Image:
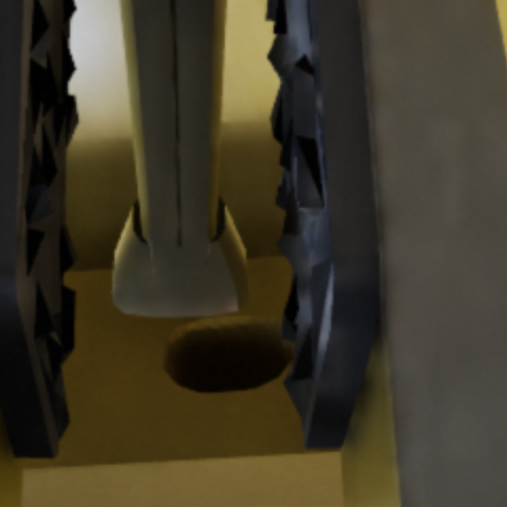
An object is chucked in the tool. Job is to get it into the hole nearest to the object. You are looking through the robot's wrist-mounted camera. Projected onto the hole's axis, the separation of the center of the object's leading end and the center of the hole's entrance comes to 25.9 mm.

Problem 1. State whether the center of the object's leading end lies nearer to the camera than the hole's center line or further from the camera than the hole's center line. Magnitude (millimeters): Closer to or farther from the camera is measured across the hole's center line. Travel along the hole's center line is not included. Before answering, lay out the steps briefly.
Leading end at (180, 300), hole at (227, 353)
Gap along the axis ≈ 25.9 mm
Pushed straight in, it lands at (214, 392)
Its miss has a component of 33.0 px nearer to the camera
Scale that way ≈ 8.36 px/mm
Offset = 33.0 / 8.36 = 3.9 mm
So: Nearer, 3.9 mm

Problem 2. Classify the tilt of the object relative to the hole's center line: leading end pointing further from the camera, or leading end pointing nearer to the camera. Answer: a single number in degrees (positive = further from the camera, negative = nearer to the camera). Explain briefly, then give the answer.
Leading end at (180, 300)
30 mm back along its center line: (176, 85)
If it were straight, that would be at (126, 152)
The difference has a component of 52.4 px further from the camera
At about 10.6 px/mm, that's 52.4 / 10.6 = 4.9 mm
Its back end leans asin(4.9 / 30) = 9° that way, so its leading end points nearer to the camera
So: -9

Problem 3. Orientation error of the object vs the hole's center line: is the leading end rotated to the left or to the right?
Left
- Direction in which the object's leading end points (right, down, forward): [0.04, 0.61, 0.79]
